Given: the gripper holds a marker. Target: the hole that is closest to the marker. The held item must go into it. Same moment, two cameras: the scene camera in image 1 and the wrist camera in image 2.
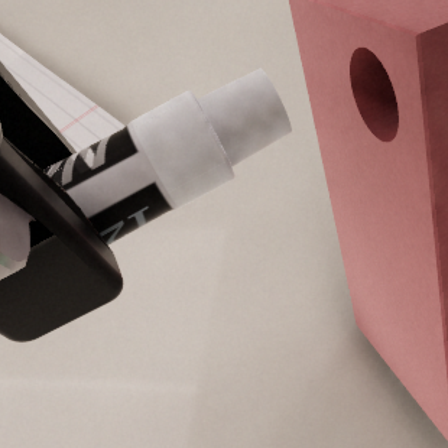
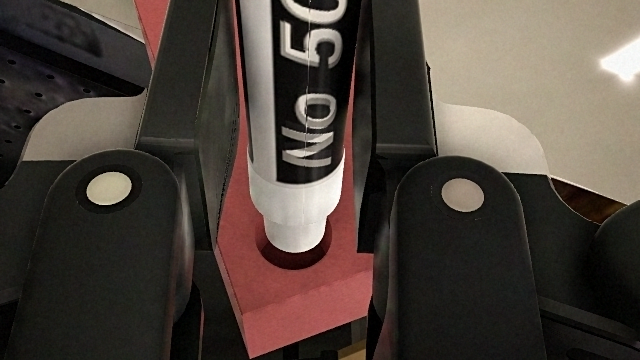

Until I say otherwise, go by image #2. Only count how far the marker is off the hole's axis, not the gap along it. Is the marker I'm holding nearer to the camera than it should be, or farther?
It's nearer than it should be.
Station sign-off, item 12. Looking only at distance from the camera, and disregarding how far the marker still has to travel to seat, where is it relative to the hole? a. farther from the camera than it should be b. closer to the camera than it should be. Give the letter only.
b
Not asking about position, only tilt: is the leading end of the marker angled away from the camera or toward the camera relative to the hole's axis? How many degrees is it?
9.0 deg toward
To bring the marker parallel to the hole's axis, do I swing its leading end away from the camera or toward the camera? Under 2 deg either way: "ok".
away
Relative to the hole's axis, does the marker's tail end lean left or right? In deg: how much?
0.3 deg left
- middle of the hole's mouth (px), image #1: [372, 95]
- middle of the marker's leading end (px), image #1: [275, 100]
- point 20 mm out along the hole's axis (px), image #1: [274, 135]
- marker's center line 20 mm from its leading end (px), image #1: [173, 155]
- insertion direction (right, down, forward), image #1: [0.92, -0.38, 0.09]
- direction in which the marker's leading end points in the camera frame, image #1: [0.88, -0.47, -0.04]
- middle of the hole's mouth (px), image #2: [293, 233]
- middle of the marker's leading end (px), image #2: [294, 227]
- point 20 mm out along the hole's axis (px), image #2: [294, 192]
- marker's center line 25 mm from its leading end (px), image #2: [296, 144]
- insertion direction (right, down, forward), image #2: [-0.04, 0.50, 0.87]
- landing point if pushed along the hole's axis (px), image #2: [293, 263]
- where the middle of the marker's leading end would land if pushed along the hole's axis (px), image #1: [374, 61]
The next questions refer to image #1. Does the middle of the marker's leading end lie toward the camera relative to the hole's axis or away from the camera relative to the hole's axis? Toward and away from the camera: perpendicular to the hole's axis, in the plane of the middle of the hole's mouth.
toward
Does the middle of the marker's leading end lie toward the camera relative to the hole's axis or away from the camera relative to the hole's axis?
toward
